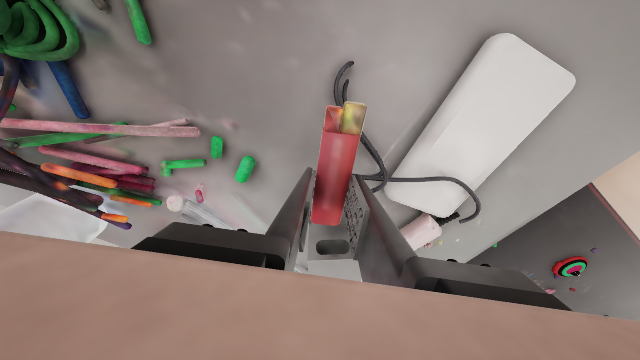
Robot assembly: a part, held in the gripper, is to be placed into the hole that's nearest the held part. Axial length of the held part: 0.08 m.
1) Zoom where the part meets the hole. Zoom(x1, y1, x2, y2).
zoom(210, 110, 400, 300)
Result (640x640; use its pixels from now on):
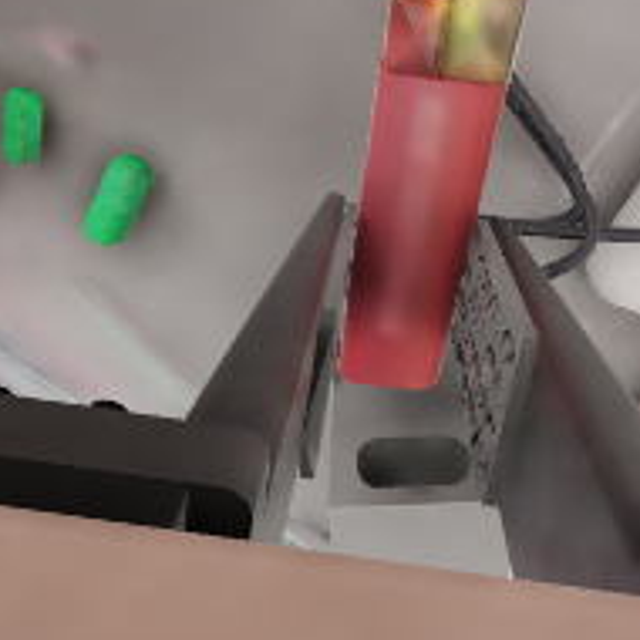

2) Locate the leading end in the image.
(387, 372)

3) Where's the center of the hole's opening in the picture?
(413, 461)

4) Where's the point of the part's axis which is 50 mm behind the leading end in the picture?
(428, 155)

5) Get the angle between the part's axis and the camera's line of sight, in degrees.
48°

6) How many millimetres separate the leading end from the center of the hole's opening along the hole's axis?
16.8 mm

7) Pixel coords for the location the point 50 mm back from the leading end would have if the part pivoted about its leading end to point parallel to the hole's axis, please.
(381, 153)

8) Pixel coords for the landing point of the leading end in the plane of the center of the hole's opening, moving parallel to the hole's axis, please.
(389, 429)

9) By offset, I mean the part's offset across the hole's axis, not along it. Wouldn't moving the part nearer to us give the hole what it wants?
Yes

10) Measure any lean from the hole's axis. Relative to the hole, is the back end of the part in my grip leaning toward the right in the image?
Yes

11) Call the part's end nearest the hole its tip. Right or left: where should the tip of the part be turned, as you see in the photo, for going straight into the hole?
right

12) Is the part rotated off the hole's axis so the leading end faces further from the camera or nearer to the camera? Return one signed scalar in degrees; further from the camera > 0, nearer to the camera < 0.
0
